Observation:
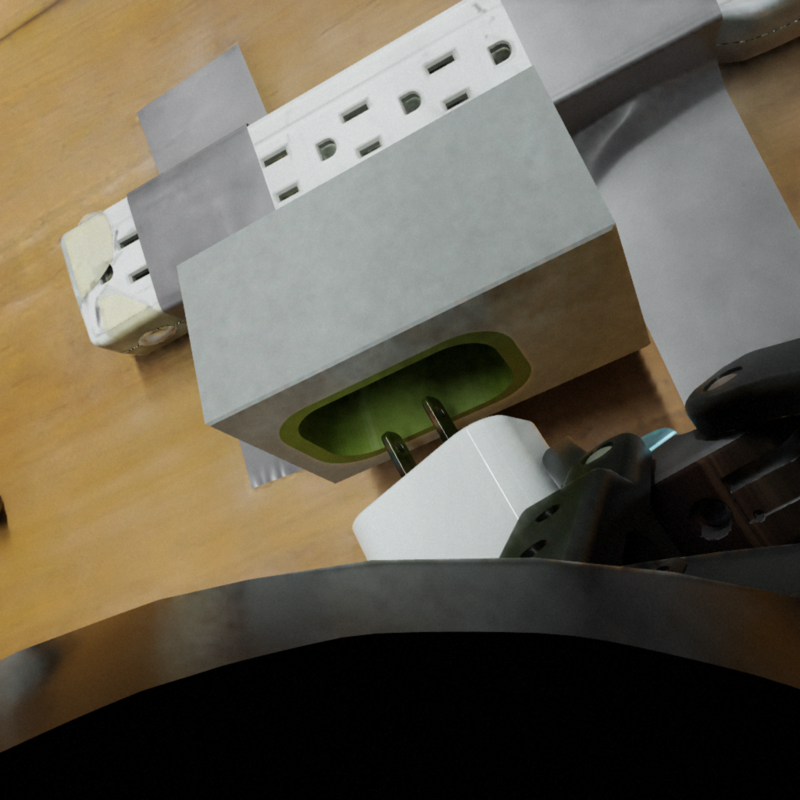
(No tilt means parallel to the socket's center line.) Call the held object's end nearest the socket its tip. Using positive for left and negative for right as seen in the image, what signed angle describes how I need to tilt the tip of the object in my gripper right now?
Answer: -11°
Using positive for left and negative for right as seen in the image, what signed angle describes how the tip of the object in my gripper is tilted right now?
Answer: 11°
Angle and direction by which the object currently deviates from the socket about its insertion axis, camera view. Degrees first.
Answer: 15° counterclockwise
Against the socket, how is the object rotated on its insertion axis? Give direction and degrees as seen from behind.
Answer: Anticlockwise 15°
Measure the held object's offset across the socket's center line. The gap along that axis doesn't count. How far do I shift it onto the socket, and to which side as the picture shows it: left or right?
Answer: 0.6 mm to the right
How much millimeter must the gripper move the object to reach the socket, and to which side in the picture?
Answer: 0.6 mm to the right
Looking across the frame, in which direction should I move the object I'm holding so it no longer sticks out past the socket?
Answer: To the right.
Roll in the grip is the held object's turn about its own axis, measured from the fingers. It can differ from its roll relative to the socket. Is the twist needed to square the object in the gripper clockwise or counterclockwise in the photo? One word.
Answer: clockwise
